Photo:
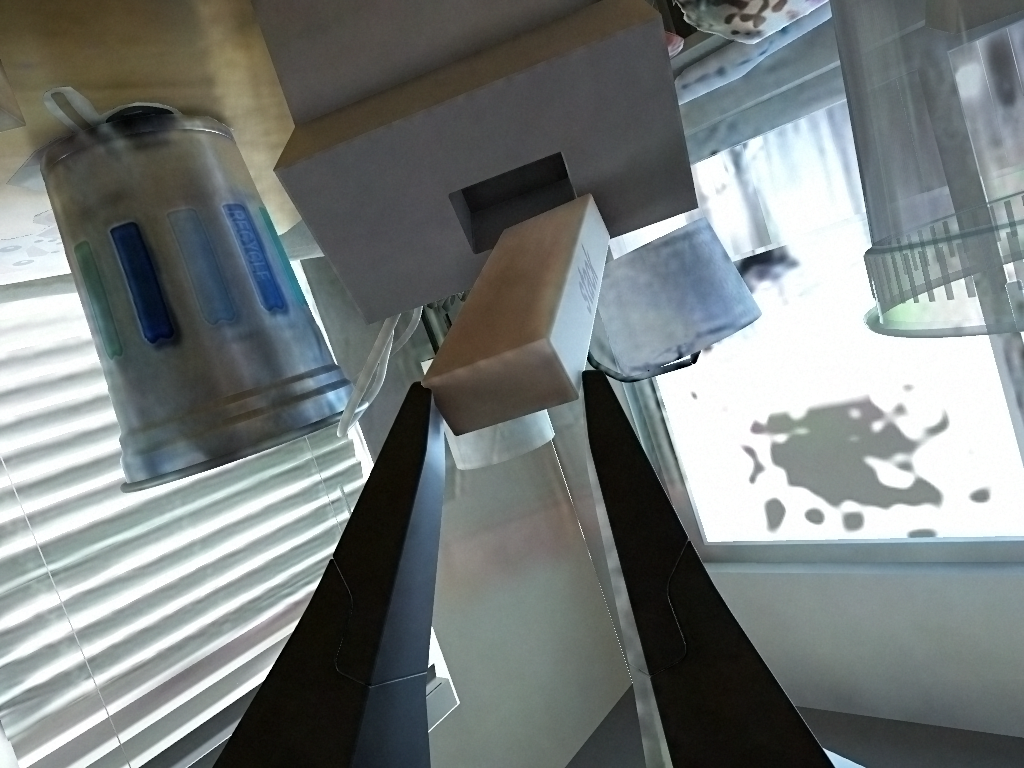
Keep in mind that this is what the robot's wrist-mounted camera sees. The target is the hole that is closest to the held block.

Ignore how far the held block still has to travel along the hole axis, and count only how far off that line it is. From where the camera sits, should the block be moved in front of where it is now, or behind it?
in front
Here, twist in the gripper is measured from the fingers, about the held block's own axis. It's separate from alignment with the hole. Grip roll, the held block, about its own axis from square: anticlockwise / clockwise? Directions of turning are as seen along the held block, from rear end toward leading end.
Anticlockwise
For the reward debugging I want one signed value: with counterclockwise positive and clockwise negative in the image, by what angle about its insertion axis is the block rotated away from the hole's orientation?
8°
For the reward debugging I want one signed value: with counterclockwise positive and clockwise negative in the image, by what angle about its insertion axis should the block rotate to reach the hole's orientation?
-8°
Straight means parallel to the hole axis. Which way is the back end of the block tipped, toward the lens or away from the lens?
Toward the lens
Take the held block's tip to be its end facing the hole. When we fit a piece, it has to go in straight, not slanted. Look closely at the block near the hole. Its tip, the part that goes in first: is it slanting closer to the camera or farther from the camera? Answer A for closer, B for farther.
B
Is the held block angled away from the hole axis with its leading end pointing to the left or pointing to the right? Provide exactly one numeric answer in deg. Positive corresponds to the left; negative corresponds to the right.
-14
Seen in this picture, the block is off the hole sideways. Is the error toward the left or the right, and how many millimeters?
Toward the right, 8.5 mm
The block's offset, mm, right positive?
8.5 mm
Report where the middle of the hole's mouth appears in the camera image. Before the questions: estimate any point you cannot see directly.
[516, 205]
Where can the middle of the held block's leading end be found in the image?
[556, 233]
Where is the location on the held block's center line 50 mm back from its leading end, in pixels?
[523, 322]
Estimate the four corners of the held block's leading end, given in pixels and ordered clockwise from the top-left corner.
[502, 229], [590, 191], [611, 237], [524, 271]
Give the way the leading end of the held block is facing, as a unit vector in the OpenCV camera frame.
[0.19, -0.55, 0.82]
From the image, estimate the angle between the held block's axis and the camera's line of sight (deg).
22 deg
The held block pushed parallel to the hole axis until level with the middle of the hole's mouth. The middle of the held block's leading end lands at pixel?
[554, 226]
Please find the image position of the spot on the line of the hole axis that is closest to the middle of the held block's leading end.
[517, 212]
